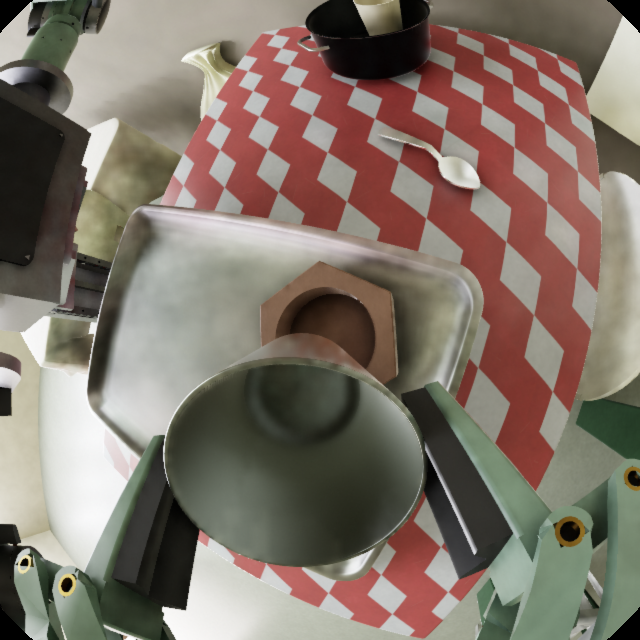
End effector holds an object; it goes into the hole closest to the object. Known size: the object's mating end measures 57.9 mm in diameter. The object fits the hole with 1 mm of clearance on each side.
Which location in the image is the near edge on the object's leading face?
[358, 378]
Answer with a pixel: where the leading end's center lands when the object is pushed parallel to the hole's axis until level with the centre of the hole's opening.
[320, 382]
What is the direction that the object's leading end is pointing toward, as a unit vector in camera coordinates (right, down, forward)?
[-0.02, -0.12, 0.99]
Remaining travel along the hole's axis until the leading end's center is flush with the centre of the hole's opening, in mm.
29 mm
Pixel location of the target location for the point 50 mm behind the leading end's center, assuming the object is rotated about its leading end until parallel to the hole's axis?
[248, 406]
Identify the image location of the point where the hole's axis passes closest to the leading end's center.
[305, 336]
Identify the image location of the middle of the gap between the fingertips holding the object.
[294, 424]
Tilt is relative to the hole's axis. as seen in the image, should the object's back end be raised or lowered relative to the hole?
it should be raised.
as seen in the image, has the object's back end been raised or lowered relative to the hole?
it's been lowered.
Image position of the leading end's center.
[302, 388]
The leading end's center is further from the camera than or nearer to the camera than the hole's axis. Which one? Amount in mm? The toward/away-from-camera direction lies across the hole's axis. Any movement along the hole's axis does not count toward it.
Further, 4 mm
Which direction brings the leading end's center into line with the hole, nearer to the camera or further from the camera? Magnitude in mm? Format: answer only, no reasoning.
Nearer, 4 mm
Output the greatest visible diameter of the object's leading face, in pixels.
113 px
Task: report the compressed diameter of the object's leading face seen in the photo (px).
105 px
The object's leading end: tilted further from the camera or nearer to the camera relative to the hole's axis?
Further
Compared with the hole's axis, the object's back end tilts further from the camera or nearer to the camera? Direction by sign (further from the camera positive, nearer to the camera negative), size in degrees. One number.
-17.1
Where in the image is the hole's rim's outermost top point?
[317, 287]
